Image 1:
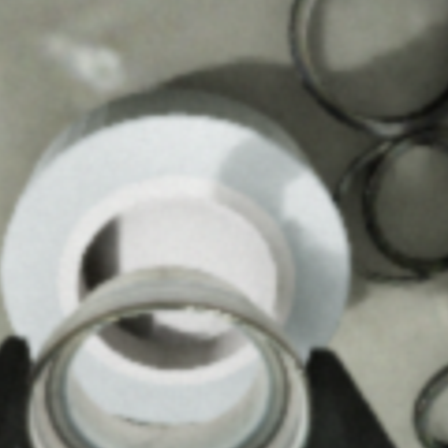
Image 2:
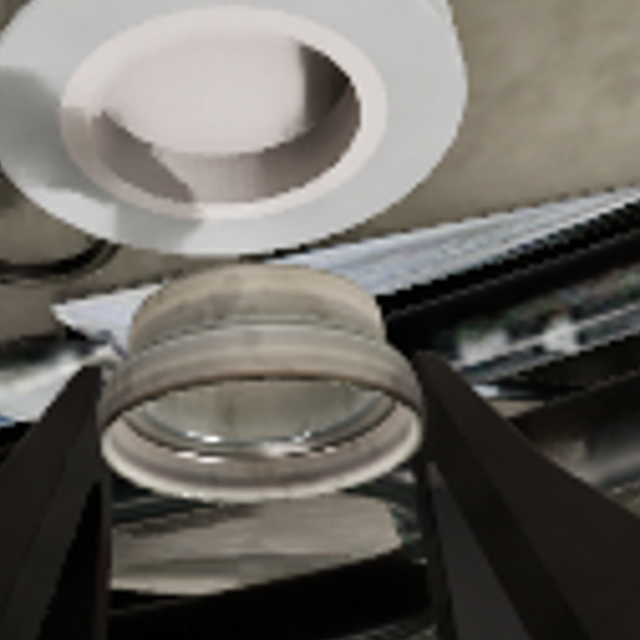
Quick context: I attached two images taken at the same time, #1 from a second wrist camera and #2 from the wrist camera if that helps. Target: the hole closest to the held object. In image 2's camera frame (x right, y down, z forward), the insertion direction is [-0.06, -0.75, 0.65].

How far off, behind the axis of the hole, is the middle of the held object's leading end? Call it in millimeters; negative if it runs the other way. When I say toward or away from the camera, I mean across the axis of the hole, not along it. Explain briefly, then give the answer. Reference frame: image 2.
Image 2: leading end at (255, 328), hole at (224, 125)
Image 1: leading end at (166, 357), hole at (176, 289)
Let g be the gap along the axis, d the offset away from image 2's camera, and s the offset to the right in image 2
s ≈ 2.7 mm
In image 2 it looks 27.4 mm out along the axis: 0.77 g + 0.64 d - 0.01 s = 27.4
In image 1 it looks 10.8 mm out along the axis: 0.49 g - 0.87 d - 0.08 s = 10.8
Solving: g = 31.4 mm, d = 5.0 mm
Answer: 5.0
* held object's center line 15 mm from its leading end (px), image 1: (168, 417)
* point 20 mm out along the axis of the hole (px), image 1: (179, 343)
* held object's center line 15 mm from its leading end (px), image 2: (261, 430)
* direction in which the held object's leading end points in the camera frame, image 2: [-0.05, -0.75, 0.66]
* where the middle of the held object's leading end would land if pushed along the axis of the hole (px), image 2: (243, 145)
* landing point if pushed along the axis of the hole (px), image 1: (164, 267)
